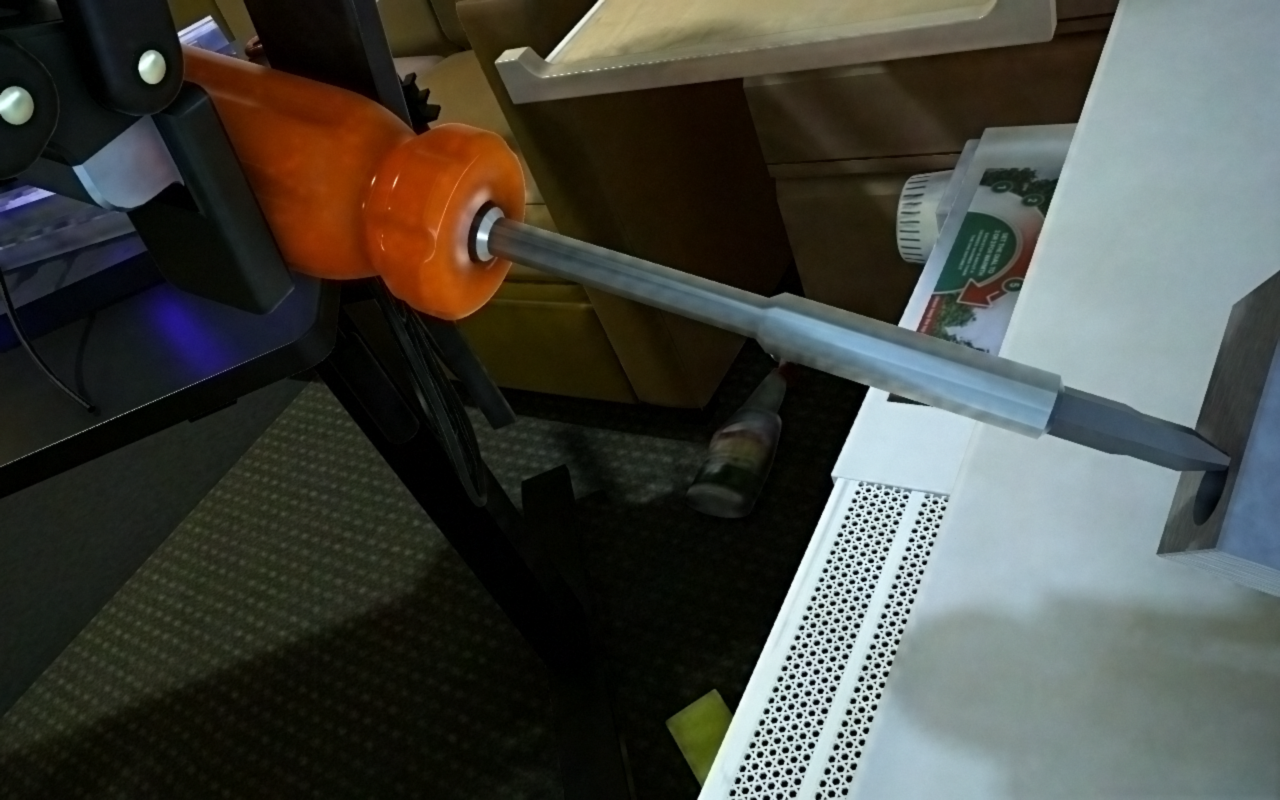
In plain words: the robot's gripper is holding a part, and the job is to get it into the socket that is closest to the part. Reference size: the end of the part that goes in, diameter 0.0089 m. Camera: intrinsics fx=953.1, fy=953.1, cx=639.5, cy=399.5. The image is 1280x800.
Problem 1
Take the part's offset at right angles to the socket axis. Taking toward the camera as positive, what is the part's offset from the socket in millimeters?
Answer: 8 mm

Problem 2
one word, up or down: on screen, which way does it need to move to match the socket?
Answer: down

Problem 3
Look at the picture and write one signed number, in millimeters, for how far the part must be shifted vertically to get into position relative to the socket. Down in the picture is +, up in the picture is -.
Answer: +4 mm
